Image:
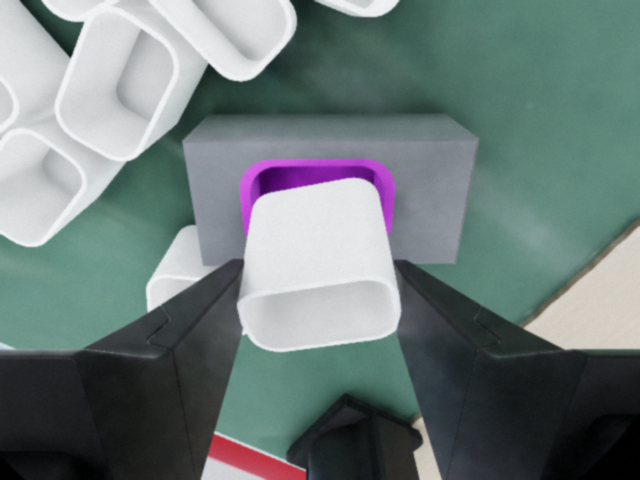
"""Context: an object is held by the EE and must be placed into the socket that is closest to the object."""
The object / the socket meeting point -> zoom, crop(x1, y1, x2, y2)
crop(150, 90, 420, 360)
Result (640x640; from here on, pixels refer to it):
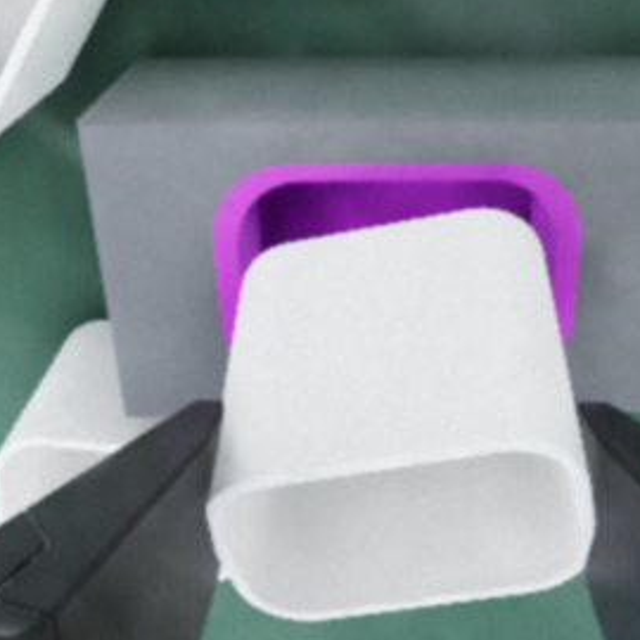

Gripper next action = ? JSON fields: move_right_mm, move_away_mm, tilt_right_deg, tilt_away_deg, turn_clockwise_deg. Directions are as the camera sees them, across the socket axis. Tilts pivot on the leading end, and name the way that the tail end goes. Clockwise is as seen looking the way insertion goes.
{"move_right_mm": 0.0, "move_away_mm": -0.2, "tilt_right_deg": 1, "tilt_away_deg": -14, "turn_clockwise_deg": 12}

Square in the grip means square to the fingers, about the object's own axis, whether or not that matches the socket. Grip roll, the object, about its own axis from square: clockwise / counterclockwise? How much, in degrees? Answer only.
13.2 degrees counterclockwise

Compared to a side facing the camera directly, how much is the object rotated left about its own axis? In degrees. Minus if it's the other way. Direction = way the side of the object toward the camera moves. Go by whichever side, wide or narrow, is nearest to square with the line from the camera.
11.3

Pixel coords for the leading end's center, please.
(398, 300)

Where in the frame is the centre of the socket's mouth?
(397, 282)

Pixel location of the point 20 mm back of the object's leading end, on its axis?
(400, 400)

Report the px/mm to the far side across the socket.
6.2

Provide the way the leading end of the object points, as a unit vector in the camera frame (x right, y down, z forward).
[-0.02, -0.68, 0.73]

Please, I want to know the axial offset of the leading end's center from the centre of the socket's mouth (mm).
5.7

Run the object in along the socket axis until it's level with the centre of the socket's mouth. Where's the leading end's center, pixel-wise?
(397, 283)

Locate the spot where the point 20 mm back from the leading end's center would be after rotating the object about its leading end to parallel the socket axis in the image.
(400, 369)

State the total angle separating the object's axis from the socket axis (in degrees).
13.9
